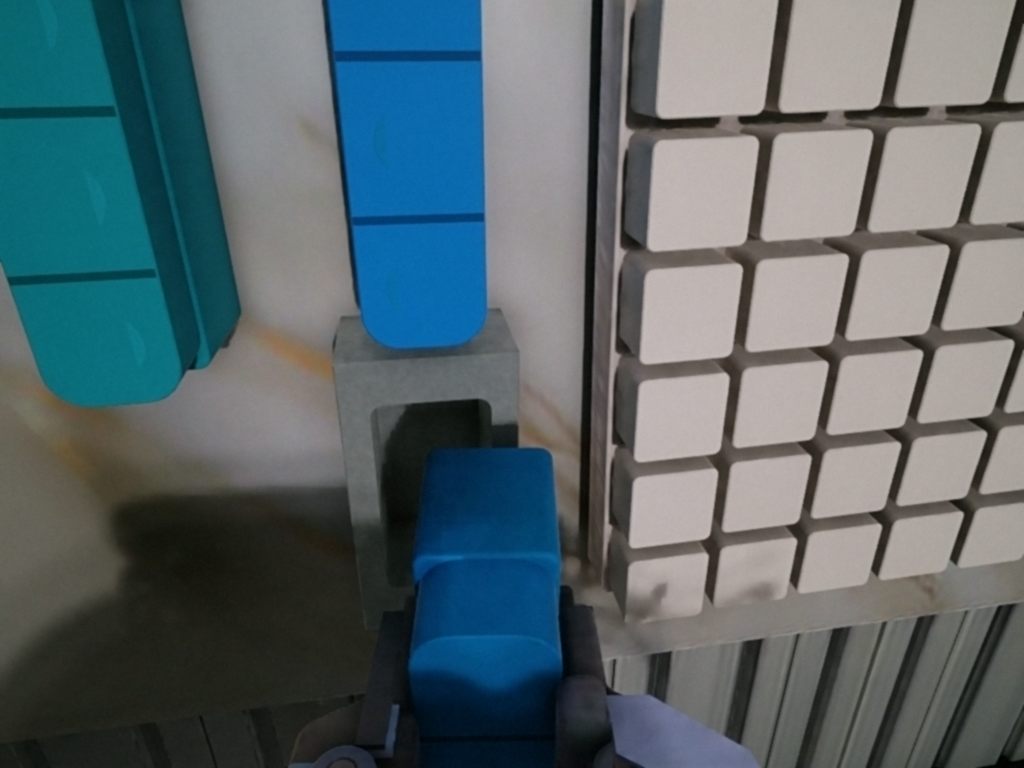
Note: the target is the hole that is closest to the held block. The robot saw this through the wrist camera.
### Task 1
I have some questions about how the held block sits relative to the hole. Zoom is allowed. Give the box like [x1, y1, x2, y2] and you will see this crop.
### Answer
[200, 238, 730, 768]
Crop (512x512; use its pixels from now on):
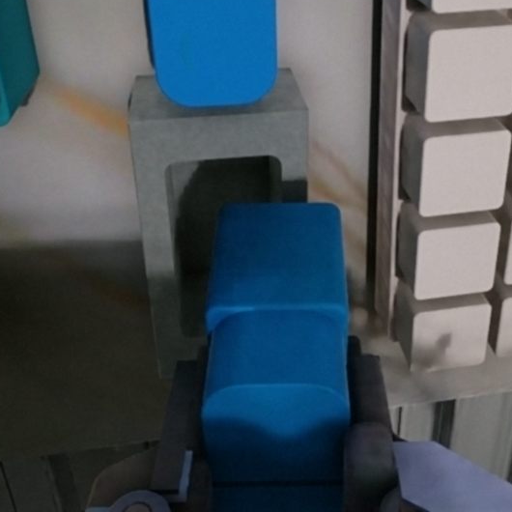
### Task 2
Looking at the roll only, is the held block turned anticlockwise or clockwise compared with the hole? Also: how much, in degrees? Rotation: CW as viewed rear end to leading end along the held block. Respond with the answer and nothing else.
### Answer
1 degree anticlockwise
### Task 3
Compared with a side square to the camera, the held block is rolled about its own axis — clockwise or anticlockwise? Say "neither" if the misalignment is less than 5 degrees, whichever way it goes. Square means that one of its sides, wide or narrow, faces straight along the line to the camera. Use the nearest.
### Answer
neither
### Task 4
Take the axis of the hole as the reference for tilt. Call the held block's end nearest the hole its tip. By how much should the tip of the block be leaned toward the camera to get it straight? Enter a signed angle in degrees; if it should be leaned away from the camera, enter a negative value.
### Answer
-3°
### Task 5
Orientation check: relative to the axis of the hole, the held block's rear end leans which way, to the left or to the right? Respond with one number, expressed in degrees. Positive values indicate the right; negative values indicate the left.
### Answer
-9
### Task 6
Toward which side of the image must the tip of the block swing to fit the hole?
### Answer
Left
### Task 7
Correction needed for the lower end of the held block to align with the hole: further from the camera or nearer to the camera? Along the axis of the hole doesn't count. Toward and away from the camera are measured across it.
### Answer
nearer
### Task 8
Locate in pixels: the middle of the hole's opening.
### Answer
(228, 251)
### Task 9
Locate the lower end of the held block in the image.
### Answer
(281, 294)
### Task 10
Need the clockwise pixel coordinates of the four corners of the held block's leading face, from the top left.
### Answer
(216, 202), (341, 201), (335, 370), (230, 372)
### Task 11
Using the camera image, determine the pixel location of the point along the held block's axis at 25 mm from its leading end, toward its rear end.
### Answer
(280, 363)
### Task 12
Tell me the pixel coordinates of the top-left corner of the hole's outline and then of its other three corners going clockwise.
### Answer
(163, 162), (281, 154), (283, 327), (181, 338)
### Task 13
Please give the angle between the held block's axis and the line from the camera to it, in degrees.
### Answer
43
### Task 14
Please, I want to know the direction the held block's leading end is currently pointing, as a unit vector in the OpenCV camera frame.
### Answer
[-0.01, -0.50, 0.86]
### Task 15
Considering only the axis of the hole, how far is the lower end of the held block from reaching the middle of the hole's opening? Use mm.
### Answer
21.5 mm
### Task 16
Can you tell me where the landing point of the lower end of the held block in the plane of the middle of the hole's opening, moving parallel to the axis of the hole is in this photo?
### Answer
(272, 250)
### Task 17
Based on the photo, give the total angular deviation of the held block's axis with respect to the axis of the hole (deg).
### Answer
9
